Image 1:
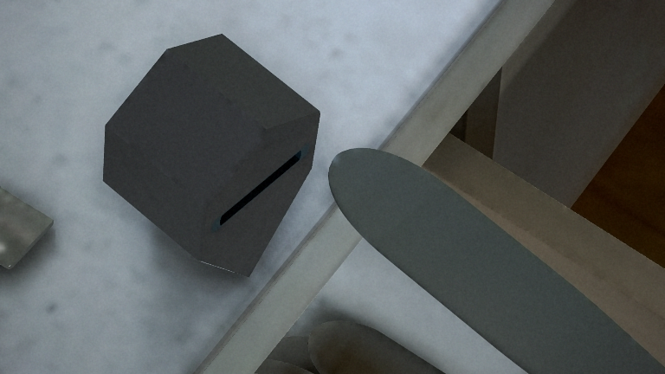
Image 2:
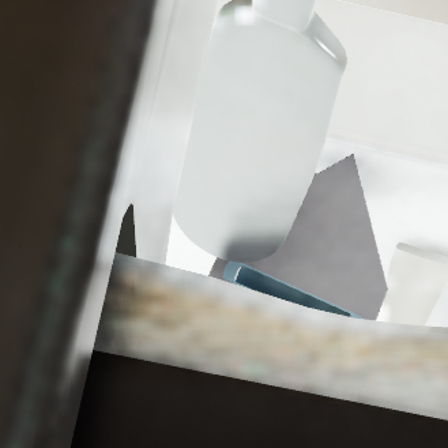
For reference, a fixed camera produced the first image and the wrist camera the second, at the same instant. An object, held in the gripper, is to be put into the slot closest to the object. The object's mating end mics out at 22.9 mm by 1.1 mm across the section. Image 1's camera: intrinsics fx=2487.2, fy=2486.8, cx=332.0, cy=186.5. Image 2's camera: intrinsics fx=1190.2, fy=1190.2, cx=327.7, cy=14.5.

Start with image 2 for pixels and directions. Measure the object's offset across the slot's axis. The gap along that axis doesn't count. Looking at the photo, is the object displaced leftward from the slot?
Yes

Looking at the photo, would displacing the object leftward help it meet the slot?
No

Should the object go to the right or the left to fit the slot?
It should go to the right.

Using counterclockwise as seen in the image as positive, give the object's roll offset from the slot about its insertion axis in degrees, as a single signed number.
2
